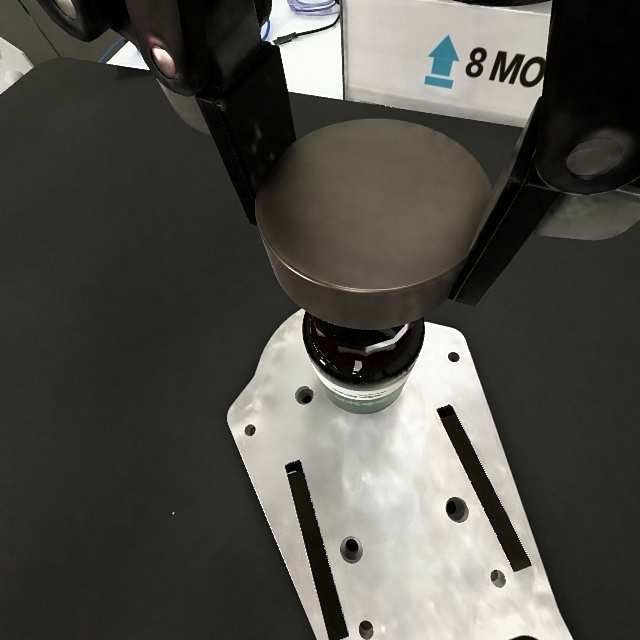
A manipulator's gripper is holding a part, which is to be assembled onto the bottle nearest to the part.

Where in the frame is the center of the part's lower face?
x=366, y=241

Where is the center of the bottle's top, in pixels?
x=362, y=300

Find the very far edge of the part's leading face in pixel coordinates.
x=367, y=173

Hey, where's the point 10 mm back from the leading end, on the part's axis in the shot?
x=368, y=216

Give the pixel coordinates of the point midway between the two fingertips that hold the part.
x=368, y=241

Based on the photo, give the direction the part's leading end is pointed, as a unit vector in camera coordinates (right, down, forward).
[0.07, 0.44, 0.90]

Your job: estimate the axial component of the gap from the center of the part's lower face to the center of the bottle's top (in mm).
54.9

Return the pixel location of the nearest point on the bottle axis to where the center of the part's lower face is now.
x=363, y=210

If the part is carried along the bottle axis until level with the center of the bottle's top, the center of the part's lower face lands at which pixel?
x=364, y=323

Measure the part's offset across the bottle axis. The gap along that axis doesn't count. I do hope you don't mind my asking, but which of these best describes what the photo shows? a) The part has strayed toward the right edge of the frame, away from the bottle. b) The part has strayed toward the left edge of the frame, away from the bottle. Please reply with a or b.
a

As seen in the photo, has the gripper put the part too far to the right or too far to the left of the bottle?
It has put it too far to the right.

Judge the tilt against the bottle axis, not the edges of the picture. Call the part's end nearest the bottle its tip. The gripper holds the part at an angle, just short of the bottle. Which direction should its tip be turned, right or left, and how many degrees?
Right, 1.9 degrees

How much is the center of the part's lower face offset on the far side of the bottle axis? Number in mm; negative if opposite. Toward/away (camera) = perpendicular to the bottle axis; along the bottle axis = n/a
-11.4

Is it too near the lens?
Yes
